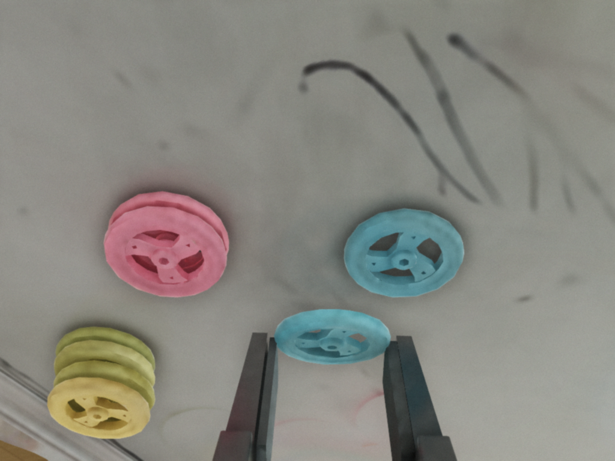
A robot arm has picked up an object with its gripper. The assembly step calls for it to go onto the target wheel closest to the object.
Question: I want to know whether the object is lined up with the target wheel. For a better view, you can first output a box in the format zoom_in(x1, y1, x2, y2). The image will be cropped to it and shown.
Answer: zoom_in(130, 101, 490, 461)
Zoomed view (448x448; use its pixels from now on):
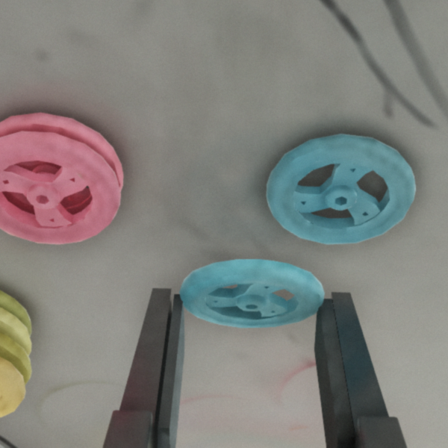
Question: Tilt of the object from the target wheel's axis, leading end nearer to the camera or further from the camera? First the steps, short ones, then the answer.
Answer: Leading end at (251, 284)
10 mm back along its center line: (251, 329)
If it were straight, that would be at (251, 323)
The difference has a component of 6.8 px further from the camera
At about 2.81 px/mm, that's 6.8 / 2.81 = 2.4 mm
Its tail end leans asin(2.4 / 10) = 14° that way, so its leading end points nearer to the camera
Answer: nearer
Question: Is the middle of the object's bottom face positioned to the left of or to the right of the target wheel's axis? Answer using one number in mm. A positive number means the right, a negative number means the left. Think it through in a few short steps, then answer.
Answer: Leading end at (251, 284), target wheel at (340, 200)
Gap along the axis ≈ 7.9 mm
Pushed straight on, it lands at (252, 256)
Its miss has a component of 90.1 px to the left
Scale that way ≈ 4.72 px/mm
Offset = 90.1 / 4.72 = 19.1 mm
Answer: -19.1
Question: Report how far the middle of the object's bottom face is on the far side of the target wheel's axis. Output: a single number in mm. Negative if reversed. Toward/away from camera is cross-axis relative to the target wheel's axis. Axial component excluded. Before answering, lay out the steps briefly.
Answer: Leading end at (251, 284), target wheel at (340, 200)
Gap along the axis ≈ 7.9 mm
Pushed straight on, it lands at (252, 256)
Its miss has a component of 52.6 px further from the camera
Scale that way ≈ 3.09 px/mm
Offset = 52.6 / 3.09 = 17.0 mm
Answer: 17.0
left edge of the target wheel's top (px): (267, 203)
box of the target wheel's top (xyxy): [268, 149, 414, 247]
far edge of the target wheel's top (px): (339, 248)
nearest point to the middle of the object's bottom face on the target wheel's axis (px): (343, 230)
